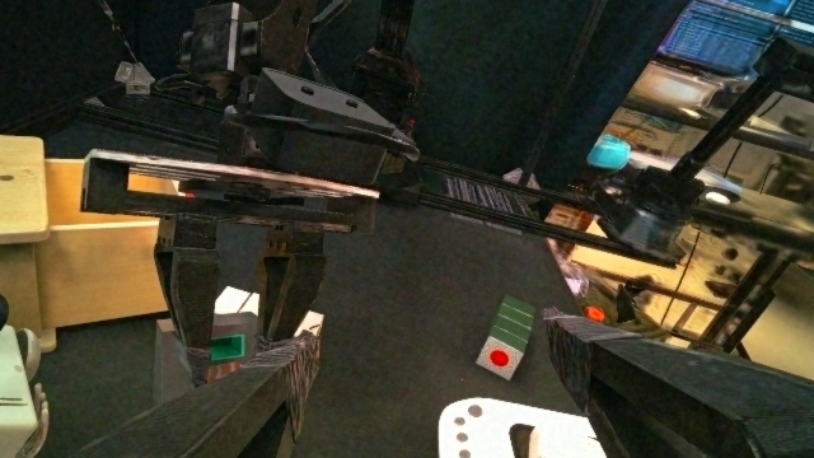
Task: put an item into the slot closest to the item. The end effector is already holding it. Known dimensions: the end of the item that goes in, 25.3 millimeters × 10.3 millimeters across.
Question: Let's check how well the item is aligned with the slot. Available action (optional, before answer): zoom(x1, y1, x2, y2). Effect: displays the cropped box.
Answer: zoom(160, 290, 290, 420)
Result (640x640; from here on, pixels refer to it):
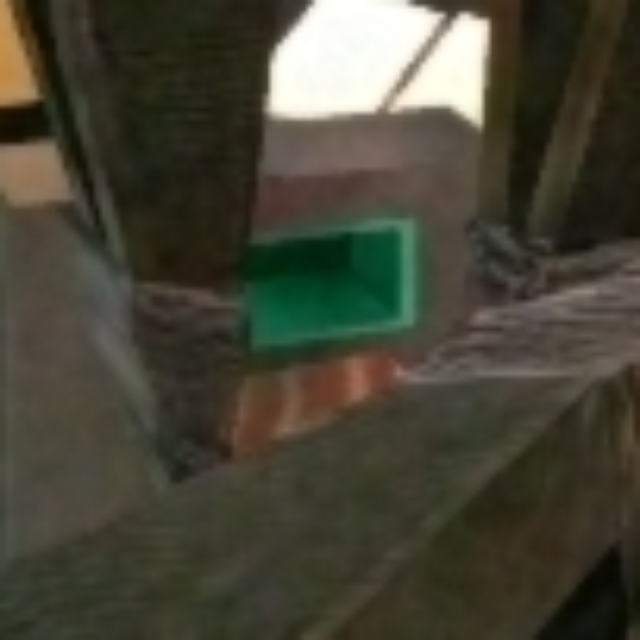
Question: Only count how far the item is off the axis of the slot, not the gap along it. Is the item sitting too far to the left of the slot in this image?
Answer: Yes
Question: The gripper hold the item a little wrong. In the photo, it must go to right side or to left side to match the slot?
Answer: Right side
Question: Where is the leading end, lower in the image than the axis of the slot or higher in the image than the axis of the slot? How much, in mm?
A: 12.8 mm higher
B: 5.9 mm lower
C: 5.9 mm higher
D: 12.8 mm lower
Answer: D
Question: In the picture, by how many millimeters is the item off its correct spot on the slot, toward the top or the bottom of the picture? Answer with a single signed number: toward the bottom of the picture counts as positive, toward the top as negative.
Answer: +12.8 mm
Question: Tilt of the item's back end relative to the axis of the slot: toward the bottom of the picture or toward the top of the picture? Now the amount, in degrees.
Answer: up, 3°
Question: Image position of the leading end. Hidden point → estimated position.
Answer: [281, 410]
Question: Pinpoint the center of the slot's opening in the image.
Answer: [288, 287]
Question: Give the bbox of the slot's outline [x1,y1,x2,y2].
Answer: [172, 226, 399, 351]
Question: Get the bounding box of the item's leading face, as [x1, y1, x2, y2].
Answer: [168, 349, 389, 474]
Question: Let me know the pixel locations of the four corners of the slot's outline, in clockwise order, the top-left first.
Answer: [172, 253], [399, 226], [399, 320], [172, 351]
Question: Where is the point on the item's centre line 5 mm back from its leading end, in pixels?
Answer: [289, 419]
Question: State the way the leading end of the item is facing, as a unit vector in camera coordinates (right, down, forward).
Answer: [-0.53, 0.03, 0.85]
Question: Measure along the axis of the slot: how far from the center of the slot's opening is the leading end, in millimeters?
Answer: Unclear from this far: probably 0 to 22 mm. A closer look would help.
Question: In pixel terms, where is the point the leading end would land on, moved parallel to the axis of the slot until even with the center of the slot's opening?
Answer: [268, 391]
